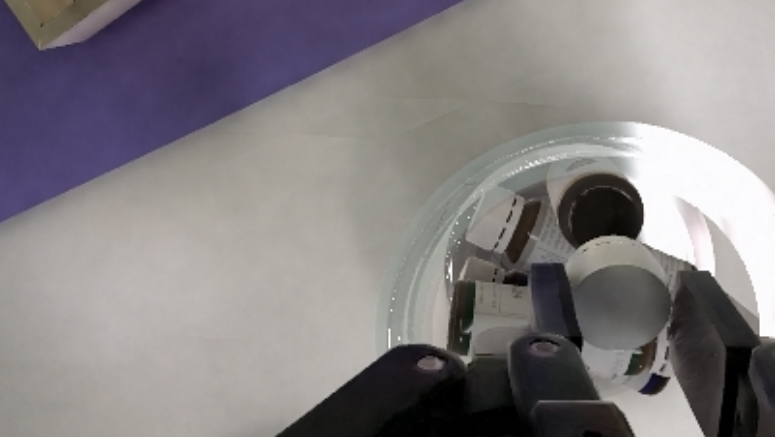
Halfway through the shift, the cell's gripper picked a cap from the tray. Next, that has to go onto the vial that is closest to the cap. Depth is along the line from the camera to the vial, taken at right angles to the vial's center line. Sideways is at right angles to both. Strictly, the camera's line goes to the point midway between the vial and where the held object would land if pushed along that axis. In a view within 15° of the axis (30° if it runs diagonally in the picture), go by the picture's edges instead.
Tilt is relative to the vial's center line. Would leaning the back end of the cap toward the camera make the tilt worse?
No

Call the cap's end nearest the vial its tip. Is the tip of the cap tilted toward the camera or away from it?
toward

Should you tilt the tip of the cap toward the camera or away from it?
away

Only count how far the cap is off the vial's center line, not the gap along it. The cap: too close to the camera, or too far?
Too far

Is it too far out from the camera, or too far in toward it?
Too far out from the camera, 1.8 mm.

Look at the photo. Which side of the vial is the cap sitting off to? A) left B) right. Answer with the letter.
A

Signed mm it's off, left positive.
4.7 mm

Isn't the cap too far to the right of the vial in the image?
No
